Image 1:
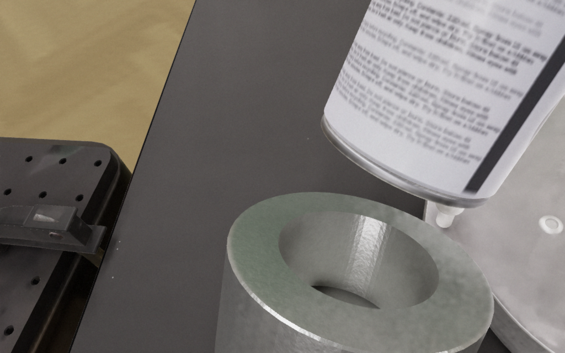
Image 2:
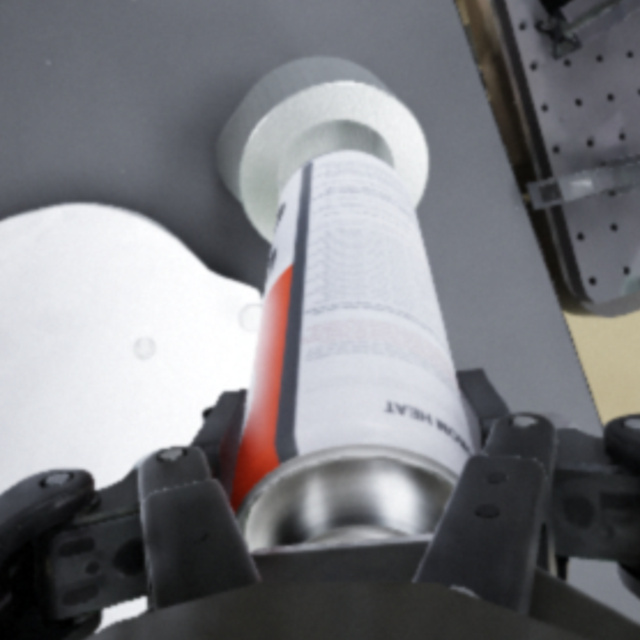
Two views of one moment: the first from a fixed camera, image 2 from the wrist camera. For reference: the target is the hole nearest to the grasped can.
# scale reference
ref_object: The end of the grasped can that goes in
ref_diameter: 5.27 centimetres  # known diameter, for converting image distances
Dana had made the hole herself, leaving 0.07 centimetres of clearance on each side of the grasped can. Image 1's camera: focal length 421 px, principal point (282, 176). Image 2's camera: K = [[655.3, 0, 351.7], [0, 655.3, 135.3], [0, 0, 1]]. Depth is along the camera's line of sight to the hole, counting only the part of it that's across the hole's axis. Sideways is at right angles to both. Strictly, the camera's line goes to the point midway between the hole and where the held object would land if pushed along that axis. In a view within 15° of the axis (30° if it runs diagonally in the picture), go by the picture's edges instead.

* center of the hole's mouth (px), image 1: (357, 252)
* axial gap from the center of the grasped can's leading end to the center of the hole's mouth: 37.4 mm
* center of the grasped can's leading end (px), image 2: (345, 209)
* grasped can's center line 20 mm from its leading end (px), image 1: (436, 94)
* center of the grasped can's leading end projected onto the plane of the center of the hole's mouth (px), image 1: (370, 260)
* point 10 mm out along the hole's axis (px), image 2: (342, 185)
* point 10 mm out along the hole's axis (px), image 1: (364, 226)
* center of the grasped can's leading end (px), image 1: (401, 156)
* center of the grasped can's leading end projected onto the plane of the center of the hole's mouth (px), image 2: (326, 171)
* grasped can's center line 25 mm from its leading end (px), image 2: (347, 242)
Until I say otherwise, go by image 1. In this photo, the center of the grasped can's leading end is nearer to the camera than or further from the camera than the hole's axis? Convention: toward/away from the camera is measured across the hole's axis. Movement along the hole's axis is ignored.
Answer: nearer
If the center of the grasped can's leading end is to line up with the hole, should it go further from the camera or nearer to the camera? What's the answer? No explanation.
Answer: further
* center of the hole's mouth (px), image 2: (337, 176)
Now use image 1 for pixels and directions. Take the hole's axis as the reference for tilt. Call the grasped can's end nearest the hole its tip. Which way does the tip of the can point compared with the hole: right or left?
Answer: Left
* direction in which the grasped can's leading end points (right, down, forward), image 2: [-0.03, -0.37, 0.93]
